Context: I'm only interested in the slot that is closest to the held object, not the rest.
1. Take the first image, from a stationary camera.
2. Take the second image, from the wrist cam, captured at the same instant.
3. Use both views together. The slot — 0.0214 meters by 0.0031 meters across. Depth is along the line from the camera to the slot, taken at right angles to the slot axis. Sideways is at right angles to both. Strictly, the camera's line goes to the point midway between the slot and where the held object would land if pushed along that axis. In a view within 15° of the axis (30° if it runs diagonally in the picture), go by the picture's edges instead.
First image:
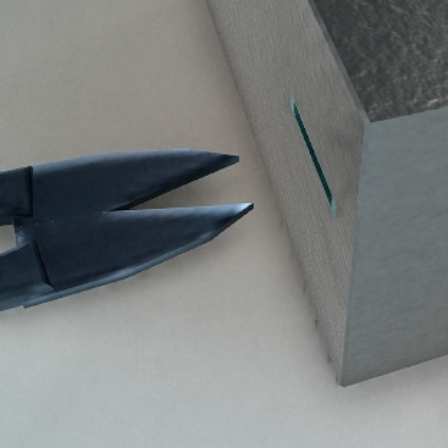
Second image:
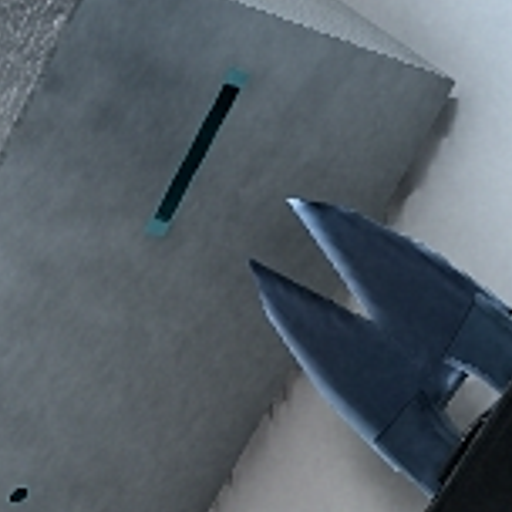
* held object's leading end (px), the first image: (246, 181)
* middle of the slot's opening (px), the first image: (312, 152)
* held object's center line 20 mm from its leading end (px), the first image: (124, 211)
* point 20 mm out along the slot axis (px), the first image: (188, 179)
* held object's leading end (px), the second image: (270, 228)
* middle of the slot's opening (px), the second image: (196, 154)
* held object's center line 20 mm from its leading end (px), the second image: (366, 313)
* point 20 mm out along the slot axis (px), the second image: (283, 235)
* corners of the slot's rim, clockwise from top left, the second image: (224, 83), (240, 87), (169, 222), (152, 219)
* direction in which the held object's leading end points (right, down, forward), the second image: [-0.67, -0.45, 0.59]
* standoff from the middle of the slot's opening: 10.2 mm
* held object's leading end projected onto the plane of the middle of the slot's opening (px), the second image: (227, 189)
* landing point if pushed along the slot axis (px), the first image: (304, 169)
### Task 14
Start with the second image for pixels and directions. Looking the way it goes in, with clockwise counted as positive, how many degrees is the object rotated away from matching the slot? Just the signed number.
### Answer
+7
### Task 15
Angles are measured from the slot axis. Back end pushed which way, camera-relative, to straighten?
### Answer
Toward the camera.
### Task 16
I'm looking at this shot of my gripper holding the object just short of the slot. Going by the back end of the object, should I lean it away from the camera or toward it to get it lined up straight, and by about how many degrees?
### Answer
Toward the camera, 2°
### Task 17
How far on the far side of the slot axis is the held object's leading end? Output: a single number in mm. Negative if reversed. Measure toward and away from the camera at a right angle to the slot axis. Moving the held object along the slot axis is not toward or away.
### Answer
9.7
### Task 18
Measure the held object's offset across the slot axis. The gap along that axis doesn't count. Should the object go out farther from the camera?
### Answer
No
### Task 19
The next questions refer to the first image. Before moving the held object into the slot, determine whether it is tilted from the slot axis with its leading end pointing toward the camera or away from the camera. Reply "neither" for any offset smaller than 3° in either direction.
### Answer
neither
